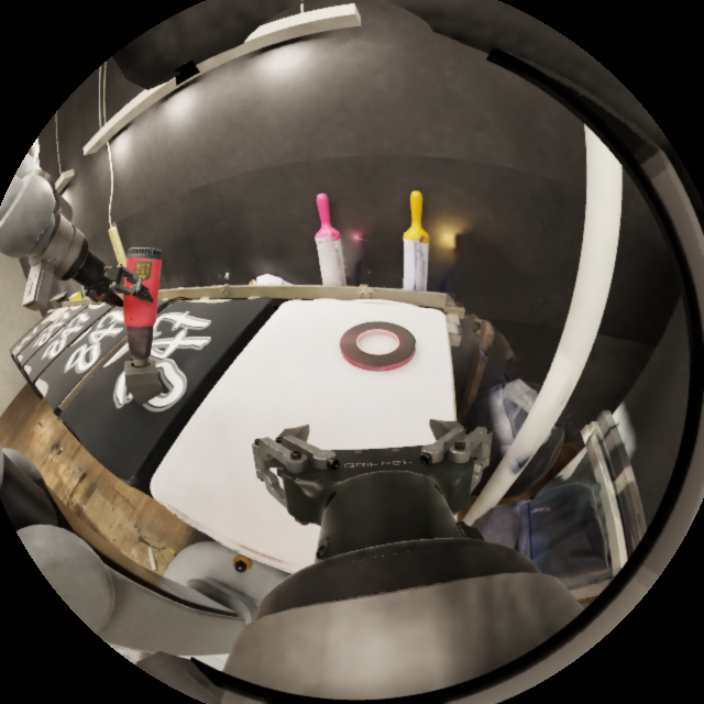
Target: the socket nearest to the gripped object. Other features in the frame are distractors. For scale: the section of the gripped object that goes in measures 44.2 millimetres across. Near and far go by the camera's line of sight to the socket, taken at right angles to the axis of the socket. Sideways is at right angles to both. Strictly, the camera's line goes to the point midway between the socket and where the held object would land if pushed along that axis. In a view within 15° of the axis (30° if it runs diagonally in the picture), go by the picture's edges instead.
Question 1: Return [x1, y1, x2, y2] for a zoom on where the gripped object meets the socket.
[80, 280, 200, 400]
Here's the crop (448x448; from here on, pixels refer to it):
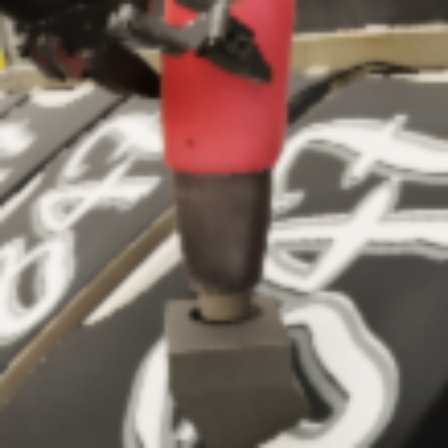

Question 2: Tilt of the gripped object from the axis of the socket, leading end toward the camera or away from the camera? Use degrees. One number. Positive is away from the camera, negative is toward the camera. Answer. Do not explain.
1

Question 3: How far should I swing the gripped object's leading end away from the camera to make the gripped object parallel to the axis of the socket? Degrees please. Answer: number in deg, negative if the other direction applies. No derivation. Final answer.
-1

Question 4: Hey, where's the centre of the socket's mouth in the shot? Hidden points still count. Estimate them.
[226, 312]

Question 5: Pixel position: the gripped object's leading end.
[227, 312]

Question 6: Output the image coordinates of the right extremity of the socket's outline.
[263, 310]

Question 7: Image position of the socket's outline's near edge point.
[226, 324]

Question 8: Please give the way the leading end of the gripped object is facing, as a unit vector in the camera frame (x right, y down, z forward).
[-0.15, 0.97, 0.20]

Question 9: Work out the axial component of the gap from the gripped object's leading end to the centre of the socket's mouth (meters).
0.0039 m

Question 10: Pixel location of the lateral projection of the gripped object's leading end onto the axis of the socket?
[225, 305]

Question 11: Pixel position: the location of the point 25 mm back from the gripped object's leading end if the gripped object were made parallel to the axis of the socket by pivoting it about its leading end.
[225, 267]

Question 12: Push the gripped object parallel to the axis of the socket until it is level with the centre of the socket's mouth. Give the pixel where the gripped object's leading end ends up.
[227, 319]
